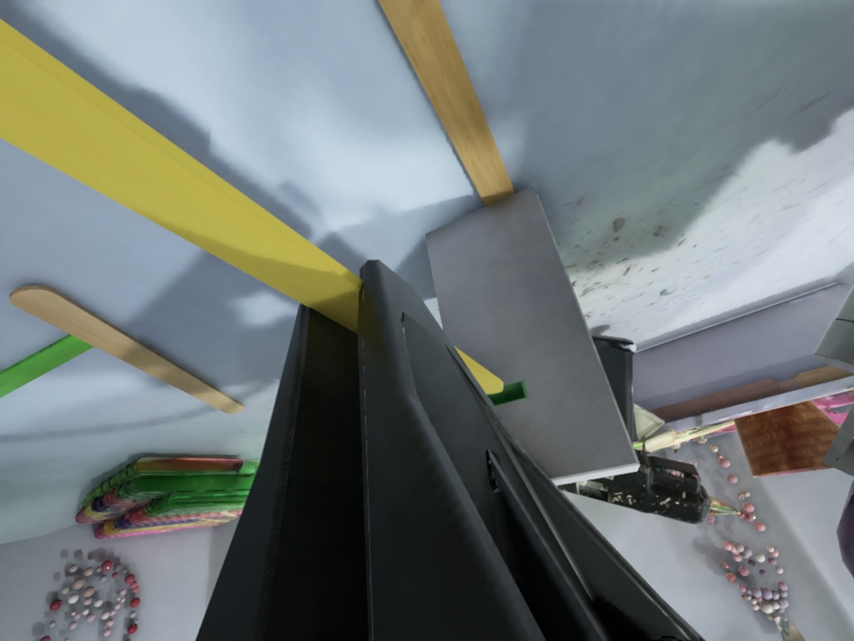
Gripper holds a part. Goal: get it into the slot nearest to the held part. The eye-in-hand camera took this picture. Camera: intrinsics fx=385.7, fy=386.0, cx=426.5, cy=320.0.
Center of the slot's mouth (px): (497, 396)
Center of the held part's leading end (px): (489, 390)
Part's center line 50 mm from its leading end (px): (359, 309)
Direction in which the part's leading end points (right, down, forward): [0.58, 0.42, 0.70]
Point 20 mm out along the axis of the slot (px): (474, 380)
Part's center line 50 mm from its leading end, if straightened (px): (396, 327)
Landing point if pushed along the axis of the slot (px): (497, 396)
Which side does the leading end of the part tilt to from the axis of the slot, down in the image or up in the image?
Down
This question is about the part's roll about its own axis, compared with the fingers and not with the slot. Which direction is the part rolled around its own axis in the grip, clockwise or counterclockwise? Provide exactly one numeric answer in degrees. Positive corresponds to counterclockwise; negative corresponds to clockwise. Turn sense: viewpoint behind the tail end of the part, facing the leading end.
-17
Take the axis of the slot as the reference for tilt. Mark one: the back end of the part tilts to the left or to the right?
left
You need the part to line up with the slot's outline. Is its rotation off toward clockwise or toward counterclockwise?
It's off toward clockwise.
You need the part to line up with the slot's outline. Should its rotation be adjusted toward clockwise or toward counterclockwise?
It should be adjusted toward counterclockwise.
